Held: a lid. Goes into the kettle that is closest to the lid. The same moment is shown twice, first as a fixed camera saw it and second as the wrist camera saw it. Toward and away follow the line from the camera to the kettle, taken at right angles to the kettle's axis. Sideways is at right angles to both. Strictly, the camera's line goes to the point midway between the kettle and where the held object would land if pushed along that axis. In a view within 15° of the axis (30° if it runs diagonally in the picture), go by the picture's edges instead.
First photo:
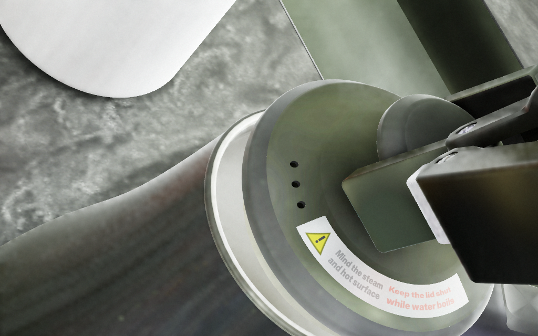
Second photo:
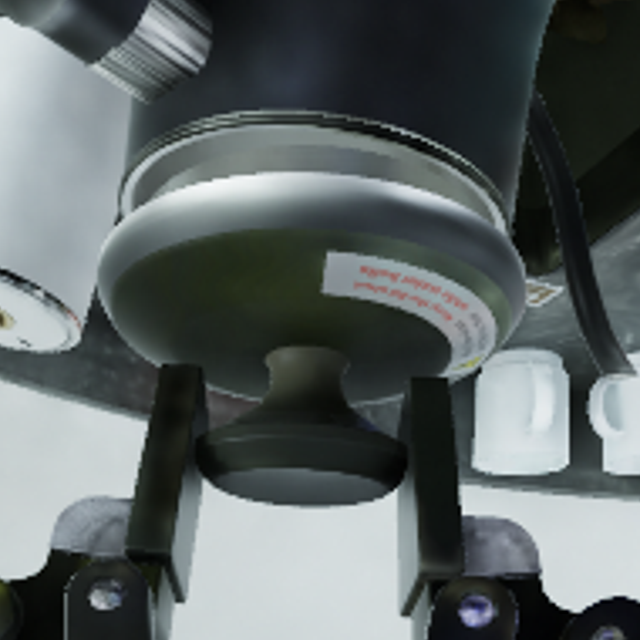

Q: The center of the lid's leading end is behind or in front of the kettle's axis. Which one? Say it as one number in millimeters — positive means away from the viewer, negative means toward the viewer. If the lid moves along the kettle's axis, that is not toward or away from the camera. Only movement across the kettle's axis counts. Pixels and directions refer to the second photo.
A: -4
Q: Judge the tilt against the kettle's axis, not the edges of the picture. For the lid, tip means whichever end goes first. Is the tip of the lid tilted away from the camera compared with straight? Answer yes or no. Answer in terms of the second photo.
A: yes
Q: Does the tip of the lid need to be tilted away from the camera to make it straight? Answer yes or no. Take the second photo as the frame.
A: no
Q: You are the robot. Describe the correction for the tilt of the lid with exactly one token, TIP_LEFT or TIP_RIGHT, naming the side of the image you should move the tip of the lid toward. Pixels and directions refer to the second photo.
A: TIP_RIGHT
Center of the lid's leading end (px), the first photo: (350, 230)
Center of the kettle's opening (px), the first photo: (334, 226)
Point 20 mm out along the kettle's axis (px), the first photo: (374, 190)
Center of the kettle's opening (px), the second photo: (311, 243)
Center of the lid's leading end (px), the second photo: (313, 252)
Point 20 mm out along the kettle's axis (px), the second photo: (299, 333)
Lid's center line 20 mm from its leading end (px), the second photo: (308, 345)
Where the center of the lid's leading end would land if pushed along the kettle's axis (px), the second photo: (315, 234)
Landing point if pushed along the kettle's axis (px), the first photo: (342, 237)
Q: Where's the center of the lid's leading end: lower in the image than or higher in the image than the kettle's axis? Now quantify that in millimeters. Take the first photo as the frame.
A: 4 mm lower
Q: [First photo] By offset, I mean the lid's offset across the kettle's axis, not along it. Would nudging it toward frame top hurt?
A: No
